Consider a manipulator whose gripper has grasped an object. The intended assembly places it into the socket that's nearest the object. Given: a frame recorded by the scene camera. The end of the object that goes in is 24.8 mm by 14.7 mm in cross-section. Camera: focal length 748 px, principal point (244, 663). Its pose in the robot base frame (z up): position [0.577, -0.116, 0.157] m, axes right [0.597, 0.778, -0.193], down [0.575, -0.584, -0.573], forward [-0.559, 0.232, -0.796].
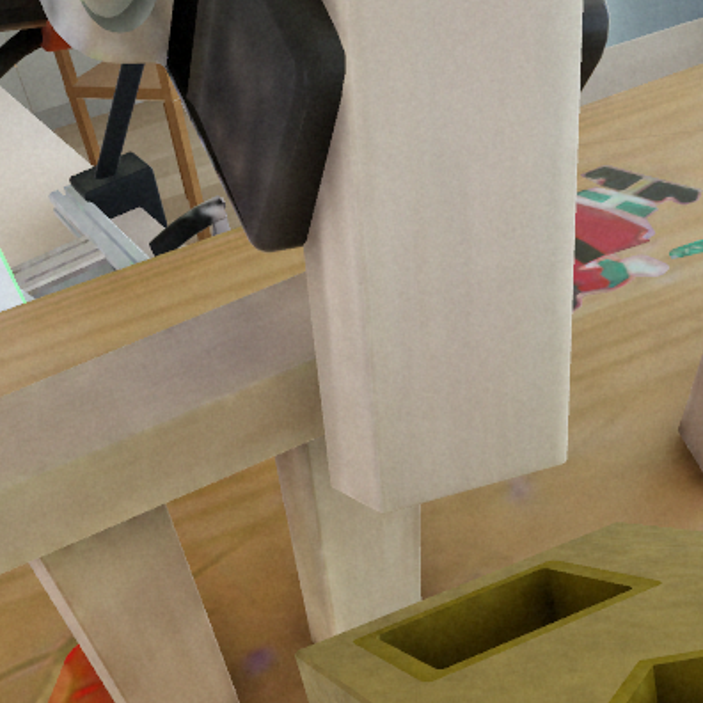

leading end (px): (444, 477)
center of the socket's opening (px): (497, 613)
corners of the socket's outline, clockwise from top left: (373, 637), (543, 567), (635, 587), (439, 670)
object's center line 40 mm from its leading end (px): (428, 77)
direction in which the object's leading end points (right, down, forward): [0.17, 0.86, 0.48]
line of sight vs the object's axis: 73°
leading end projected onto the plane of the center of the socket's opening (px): (471, 609)
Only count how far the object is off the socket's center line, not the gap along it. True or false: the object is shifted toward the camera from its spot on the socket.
False
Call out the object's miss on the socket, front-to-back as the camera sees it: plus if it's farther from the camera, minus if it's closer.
+3.3 mm
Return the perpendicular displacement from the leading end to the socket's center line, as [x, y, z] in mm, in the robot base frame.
[3.8, 0.3, 2.2]
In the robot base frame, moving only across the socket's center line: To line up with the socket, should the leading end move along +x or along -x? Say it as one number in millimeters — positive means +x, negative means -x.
3.8
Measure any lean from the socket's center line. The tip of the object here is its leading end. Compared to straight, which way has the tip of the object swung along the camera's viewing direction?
Away from the camera
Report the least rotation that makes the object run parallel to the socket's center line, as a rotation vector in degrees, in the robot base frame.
[2, -10, 3]
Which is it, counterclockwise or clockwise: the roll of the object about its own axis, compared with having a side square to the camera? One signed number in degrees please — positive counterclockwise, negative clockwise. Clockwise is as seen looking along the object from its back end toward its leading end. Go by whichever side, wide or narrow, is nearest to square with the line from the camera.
31
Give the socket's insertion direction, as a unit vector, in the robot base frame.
[0.50, -0.22, -0.84]
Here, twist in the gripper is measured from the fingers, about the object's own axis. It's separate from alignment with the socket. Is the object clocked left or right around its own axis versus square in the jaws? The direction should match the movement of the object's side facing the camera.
left
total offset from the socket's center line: 4.4 mm
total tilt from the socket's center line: 11°
